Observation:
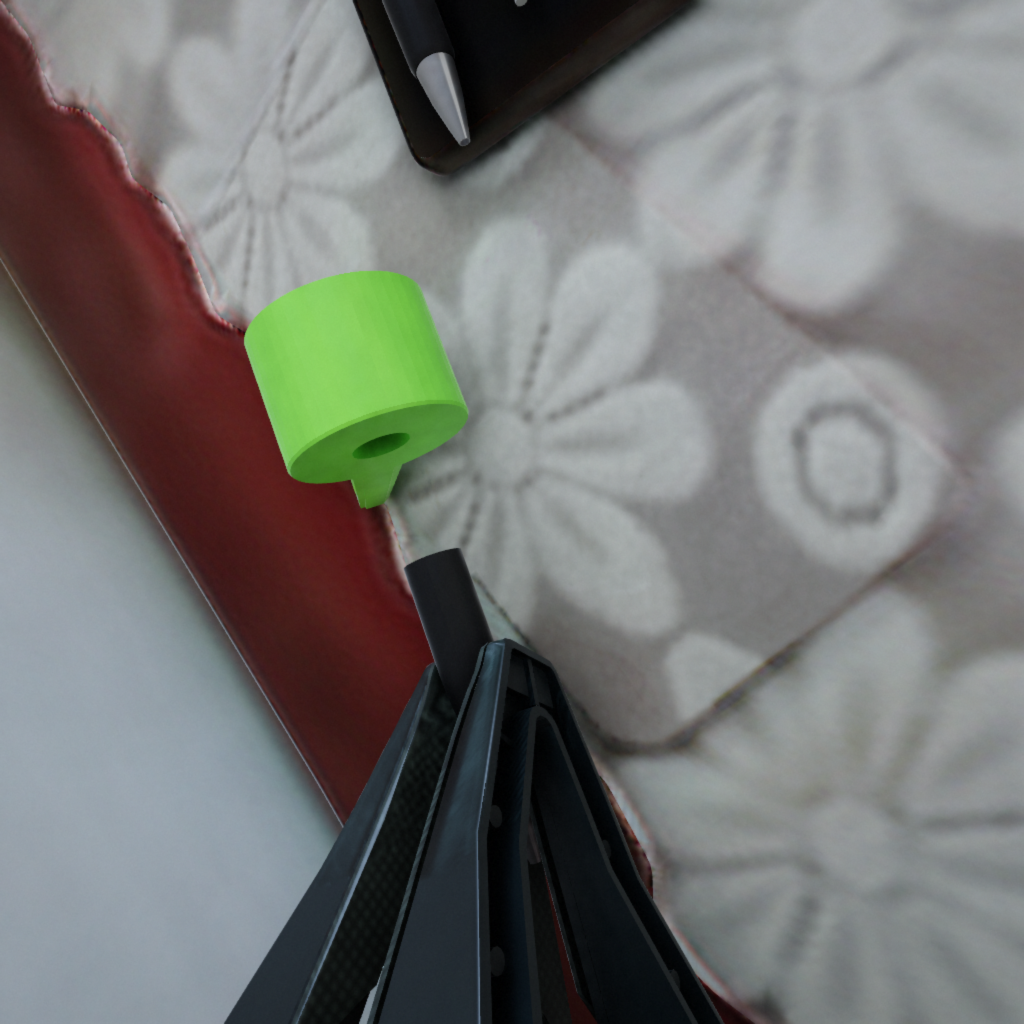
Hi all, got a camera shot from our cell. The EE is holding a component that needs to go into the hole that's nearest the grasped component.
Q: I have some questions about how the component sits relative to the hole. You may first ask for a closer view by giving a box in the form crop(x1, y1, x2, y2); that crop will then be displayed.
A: crop(150, 240, 570, 660)
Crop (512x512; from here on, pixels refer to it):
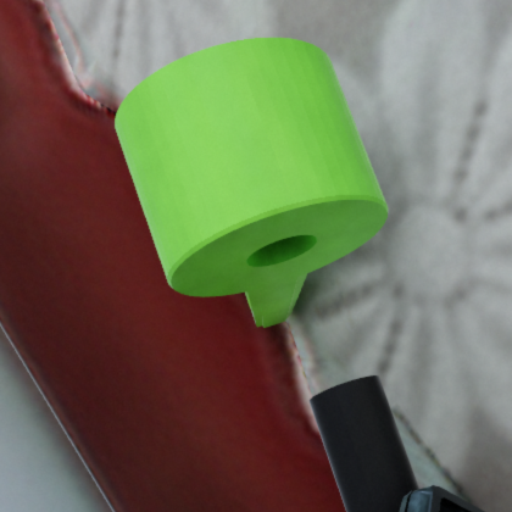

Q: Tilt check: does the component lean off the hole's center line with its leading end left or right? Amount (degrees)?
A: right, 1 degree

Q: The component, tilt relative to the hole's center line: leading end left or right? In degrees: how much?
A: right, 1 degree

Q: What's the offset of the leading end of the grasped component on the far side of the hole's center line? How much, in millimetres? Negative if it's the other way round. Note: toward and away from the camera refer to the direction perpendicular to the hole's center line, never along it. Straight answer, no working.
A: -9

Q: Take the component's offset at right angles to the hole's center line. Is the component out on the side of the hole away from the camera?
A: No

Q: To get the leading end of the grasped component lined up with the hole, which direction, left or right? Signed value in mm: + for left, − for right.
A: 2
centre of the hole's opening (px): (282, 251)
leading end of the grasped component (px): (344, 389)
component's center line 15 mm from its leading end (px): (380, 492)
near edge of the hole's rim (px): (278, 240)
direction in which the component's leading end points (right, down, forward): [-0.34, -0.92, 0.18]
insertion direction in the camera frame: [-0.36, -0.92, 0.16]
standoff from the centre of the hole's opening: 24 mm
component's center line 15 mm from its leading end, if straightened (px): (382, 492)
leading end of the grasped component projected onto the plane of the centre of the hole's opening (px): (286, 230)
